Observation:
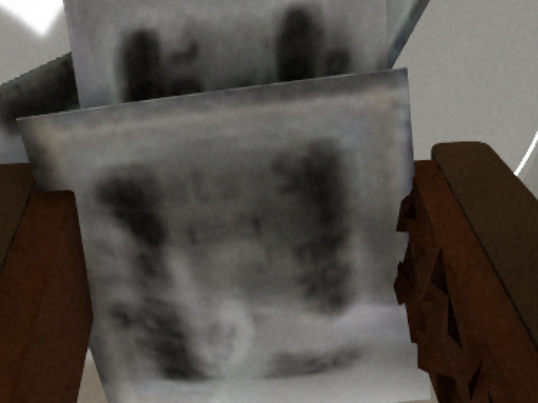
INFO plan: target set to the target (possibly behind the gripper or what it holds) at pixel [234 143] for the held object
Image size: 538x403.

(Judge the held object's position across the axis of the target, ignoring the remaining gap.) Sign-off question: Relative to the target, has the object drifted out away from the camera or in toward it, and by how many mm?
Out away from the camera, 6.5 mm

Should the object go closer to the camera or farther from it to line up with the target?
Closer

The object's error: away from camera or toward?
Away from the camera.

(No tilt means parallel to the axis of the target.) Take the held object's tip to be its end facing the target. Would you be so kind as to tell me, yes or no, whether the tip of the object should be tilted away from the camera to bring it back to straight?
Yes

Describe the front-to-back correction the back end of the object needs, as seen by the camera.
Leaning toward the camera
